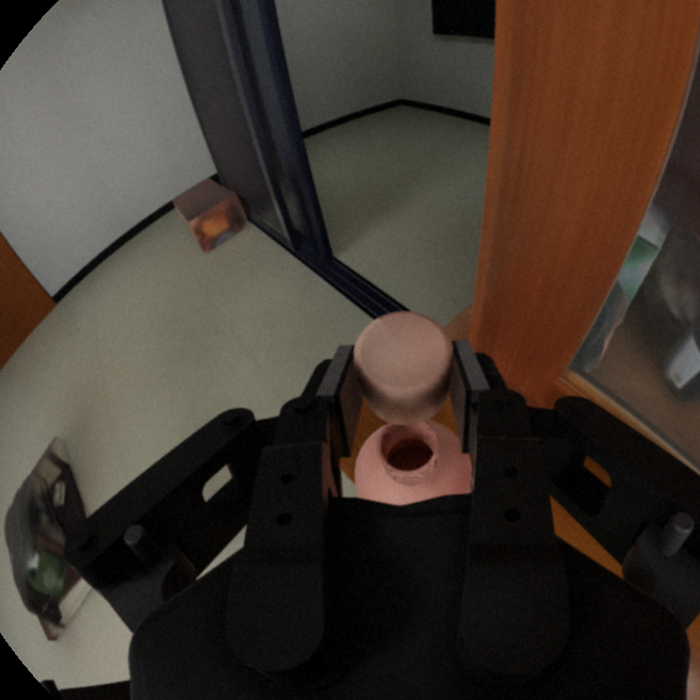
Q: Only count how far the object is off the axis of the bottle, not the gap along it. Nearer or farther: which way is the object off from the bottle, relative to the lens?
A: Farther
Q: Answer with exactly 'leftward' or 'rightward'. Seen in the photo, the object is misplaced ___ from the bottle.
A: rightward
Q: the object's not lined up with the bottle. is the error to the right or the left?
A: to the right
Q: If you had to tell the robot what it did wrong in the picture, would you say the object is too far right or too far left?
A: I'd say it's too far right.
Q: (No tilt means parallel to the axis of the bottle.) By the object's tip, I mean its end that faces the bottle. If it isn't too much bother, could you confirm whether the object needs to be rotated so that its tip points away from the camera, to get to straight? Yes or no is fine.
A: No
